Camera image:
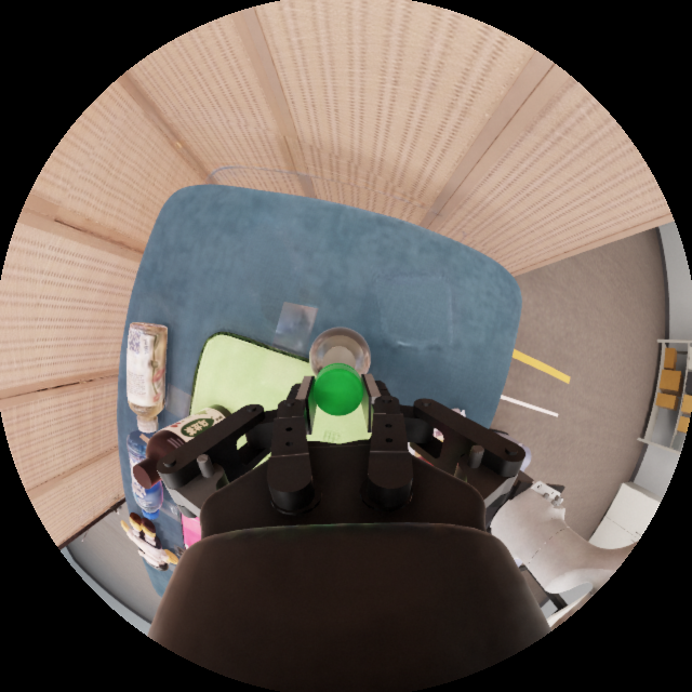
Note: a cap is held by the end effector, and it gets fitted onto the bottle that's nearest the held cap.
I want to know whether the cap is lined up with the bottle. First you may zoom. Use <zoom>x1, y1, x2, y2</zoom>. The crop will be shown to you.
<zoom>290, 320, 400, 430</zoom>
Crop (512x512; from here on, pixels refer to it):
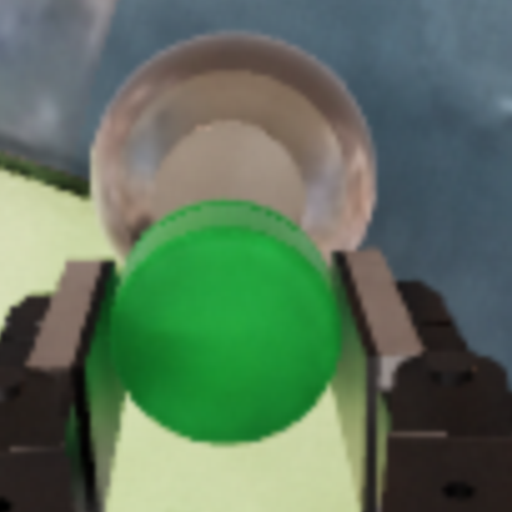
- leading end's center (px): (225, 303)
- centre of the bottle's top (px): (228, 200)
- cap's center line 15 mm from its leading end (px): (225, 337)
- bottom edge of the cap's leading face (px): (225, 403)
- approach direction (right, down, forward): [-0.01, -0.03, 1.00]
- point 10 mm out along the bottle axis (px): (227, 207)
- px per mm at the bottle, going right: 6.0
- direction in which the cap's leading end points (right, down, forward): [-0.03, -0.13, 0.99]
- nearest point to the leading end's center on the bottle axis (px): (224, 222)
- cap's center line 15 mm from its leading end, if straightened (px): (223, 325)
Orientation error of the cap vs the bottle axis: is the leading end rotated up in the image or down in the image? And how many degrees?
up, 6 degrees
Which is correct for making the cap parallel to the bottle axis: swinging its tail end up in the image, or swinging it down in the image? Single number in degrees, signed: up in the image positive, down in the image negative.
6
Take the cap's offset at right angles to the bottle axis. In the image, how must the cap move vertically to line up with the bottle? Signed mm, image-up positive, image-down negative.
+11.5 mm
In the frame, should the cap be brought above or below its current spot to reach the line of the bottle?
Above
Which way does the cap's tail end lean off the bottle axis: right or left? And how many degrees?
right, 1 degree
